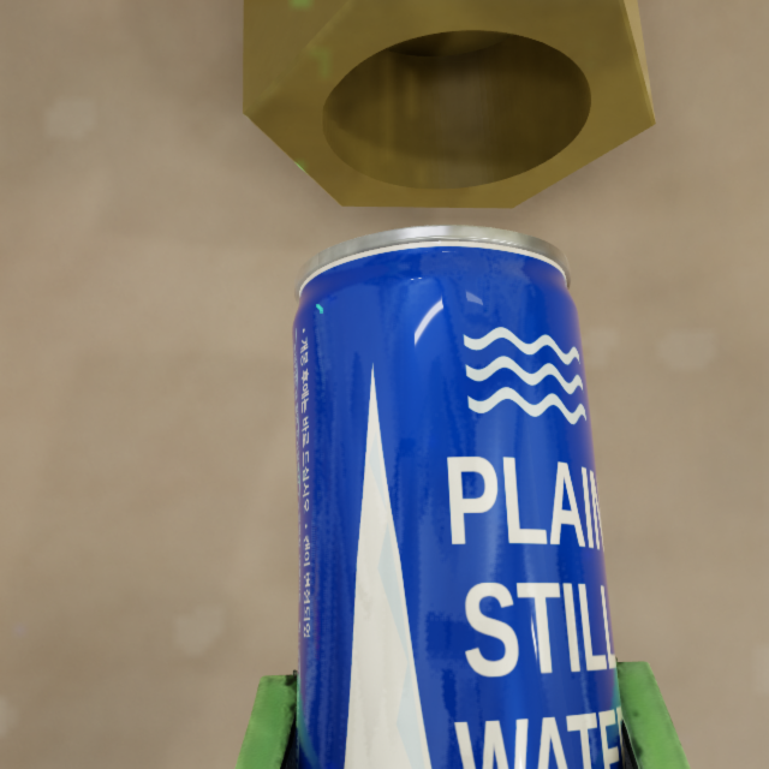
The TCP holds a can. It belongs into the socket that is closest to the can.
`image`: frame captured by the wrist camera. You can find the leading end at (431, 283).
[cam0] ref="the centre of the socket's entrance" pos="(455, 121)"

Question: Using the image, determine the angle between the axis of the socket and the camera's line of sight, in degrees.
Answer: 57°
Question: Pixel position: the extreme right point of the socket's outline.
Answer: (591, 108)
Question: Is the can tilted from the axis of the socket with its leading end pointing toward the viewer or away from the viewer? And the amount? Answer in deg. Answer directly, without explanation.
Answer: 0°
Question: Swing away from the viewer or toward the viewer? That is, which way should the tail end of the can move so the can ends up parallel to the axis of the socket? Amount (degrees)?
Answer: 0°
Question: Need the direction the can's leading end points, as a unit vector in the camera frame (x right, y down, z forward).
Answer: [-0.03, -0.96, 0.29]
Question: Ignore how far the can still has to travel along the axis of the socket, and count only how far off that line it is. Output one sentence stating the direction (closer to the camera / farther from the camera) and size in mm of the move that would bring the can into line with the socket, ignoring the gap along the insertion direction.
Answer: Move it 3.8 mm farther from the camera.
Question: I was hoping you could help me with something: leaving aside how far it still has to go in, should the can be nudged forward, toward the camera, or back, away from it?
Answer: back
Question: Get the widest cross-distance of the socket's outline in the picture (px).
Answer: 270 px
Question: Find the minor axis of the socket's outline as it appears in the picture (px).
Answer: 156 px
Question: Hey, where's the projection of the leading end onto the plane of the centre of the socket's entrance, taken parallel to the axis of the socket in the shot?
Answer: (420, 113)
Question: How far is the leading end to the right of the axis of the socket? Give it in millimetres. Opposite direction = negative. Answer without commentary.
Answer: -6.8
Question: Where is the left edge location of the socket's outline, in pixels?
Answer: (322, 133)
